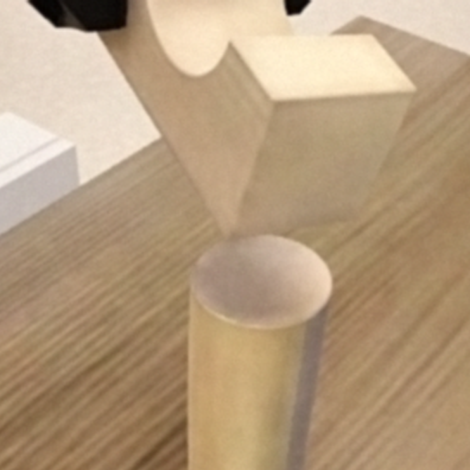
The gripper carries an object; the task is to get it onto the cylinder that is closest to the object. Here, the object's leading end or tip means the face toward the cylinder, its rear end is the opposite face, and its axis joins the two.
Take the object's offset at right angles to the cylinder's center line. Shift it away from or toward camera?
Toward
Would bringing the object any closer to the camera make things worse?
No
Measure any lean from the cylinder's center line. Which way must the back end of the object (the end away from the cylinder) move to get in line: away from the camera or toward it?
Away from the camera
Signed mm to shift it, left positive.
-10 mm
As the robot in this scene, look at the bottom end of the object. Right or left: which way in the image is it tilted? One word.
left
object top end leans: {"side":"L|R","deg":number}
{"side":"R","deg":12}
